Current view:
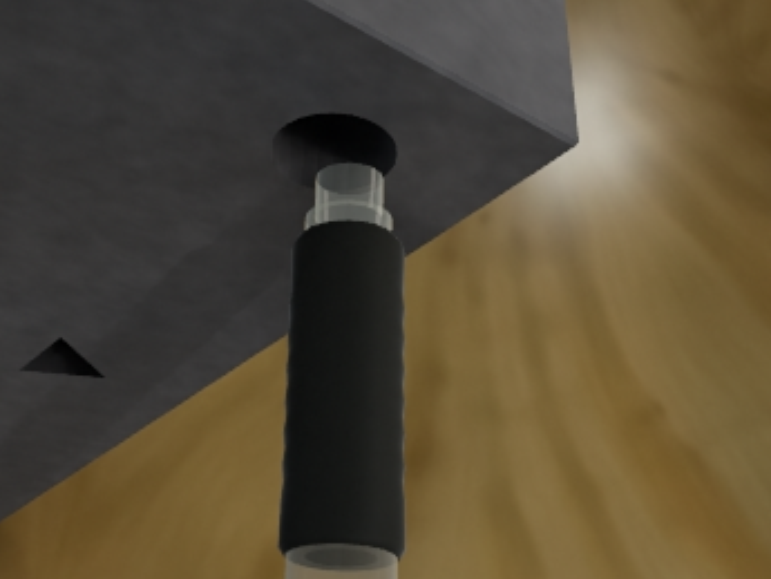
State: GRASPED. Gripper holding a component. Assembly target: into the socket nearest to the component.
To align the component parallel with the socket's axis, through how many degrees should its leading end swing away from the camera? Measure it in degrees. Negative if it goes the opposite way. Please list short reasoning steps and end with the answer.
If it were straight, the component would be seen about 54° from end-on
It's seen about 62° from end-on
Its tail end leans 62 - 54 = 8° away from the camera, so its leading end points toward the camera
So: 8
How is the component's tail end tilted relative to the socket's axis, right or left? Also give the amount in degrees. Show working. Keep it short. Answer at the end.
Leading end at [349, 179]
30 mm back along its center line: [342, 477]
If it were straight, that would be at [343, 460]
The difference has a component of 0.2 px right
At about 11.51 px/mm, that's 0.2 / 11.51 = 0.0 mm
Its tail end leans asin(0.0 / 30) = 0° that way
So: 0 degrees
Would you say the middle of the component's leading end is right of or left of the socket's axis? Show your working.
Leading end at [349, 179], socket at [333, 153]
Gap along the axis ≈ 2.9 mm
Pushed straight in, it lands at [350, 155]
Its miss has a component of 17.0 px right
Scale that way ≈ 10.05 px/mm
Offset = 17.0 / 10.05 = 1.7 mm
So: right
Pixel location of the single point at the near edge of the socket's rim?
[333, 112]
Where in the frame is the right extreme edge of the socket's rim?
[397, 155]
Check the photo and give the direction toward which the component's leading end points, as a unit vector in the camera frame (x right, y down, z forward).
[0.04, -0.88, 0.47]
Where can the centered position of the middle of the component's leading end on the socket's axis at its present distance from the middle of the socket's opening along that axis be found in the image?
[332, 176]
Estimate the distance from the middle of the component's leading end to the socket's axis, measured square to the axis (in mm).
1.7
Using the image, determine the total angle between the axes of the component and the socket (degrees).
8
